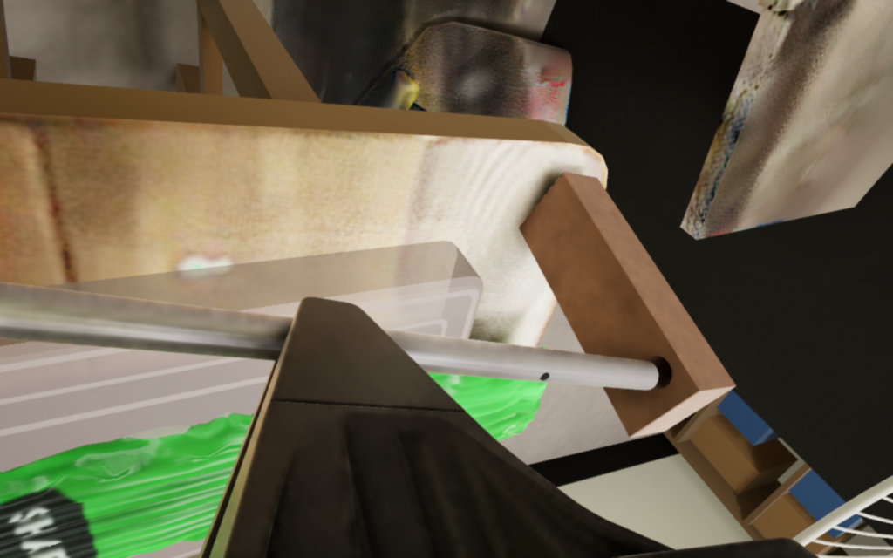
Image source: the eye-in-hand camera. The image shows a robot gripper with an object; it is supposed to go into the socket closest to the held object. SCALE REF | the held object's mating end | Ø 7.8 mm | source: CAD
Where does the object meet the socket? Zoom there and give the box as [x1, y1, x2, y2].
[580, 310, 710, 440]
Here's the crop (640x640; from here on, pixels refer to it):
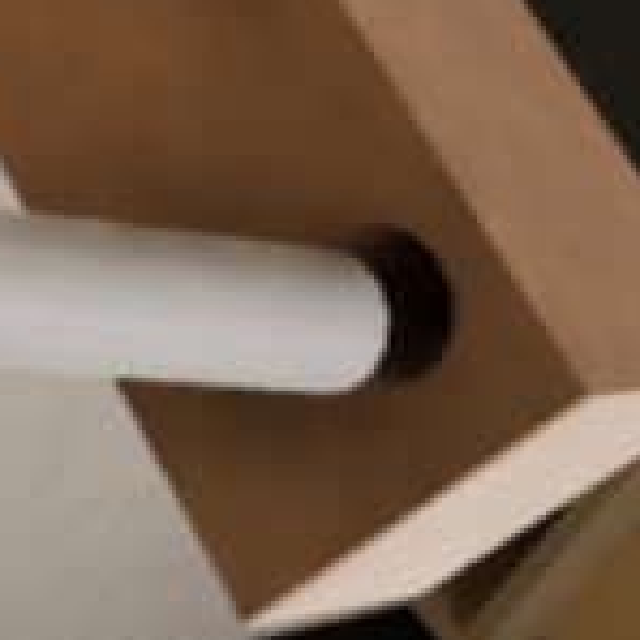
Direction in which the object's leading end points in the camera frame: [0.83, 0.16, 0.54]
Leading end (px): [338, 322]
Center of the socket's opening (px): [382, 304]
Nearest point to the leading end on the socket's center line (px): [309, 311]
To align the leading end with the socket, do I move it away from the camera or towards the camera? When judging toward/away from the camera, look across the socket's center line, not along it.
Away
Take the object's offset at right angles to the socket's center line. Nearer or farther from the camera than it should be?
nearer
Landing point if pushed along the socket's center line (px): [412, 314]
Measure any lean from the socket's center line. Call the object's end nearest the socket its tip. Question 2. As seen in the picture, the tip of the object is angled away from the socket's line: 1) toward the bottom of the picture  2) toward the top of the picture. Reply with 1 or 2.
1
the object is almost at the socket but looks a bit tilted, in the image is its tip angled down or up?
its tip is angled down.
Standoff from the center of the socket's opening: 7 mm
